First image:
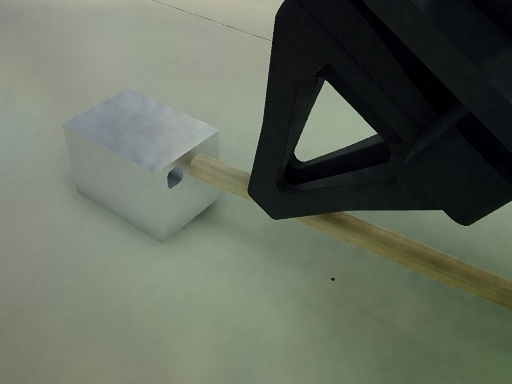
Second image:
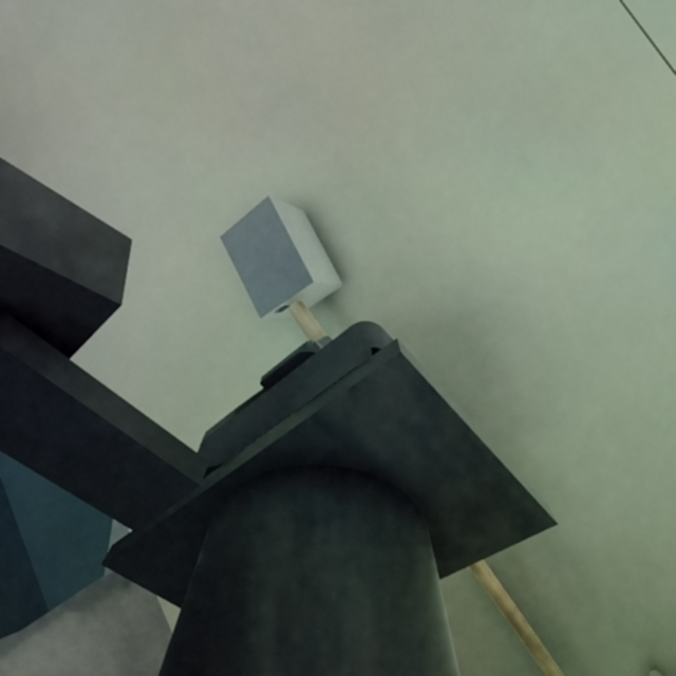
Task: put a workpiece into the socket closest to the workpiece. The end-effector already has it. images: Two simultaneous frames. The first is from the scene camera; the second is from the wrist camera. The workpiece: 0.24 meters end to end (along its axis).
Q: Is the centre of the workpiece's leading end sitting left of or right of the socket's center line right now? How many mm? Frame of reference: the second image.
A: Right, 6.4 mm

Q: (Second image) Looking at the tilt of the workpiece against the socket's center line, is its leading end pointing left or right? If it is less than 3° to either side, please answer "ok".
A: Left

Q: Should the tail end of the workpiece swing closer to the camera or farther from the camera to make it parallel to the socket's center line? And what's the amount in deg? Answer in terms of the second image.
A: Farther, 1°

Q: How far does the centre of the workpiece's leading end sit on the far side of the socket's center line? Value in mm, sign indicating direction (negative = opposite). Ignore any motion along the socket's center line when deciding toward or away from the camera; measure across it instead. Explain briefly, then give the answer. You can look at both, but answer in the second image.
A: The second image: leading end at (294, 304), socket at (282, 309)
The first image: leading end at (194, 164), socket at (175, 176)
Let g be the gap along the axis, d the offset away from the second image's camera, and s the offset to the right in the second image
s ≈ 6.4 mm
In the second image it looks 0.8 mm out along the axis: 0.97 g + 0.26 d = 0.8
In the first image it looks -7.5 mm across the axis (down is positive): 0.94 d - 0.35 s = -7.5
Solving: g = 2.3 mm, d = -5.6 mm
=> -5.6
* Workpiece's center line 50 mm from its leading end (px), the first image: (317, 215)
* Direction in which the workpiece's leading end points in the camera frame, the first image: [-0.87, -0.37, 0.32]
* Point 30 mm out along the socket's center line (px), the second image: (308, 361)
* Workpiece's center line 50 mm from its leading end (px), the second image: (352, 387)
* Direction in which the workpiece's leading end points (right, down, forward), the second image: [-0.57, -0.81, 0.15]
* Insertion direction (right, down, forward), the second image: [-0.46, -0.88, 0.13]
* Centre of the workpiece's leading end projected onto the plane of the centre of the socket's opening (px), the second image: (292, 300)
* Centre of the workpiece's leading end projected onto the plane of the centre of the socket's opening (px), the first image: (190, 161)

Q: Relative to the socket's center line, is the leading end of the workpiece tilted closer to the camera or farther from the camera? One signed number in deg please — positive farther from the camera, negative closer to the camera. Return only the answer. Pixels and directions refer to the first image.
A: -7

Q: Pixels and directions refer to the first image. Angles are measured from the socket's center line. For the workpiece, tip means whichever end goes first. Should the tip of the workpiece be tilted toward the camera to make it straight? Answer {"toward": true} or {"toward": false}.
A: {"toward": false}
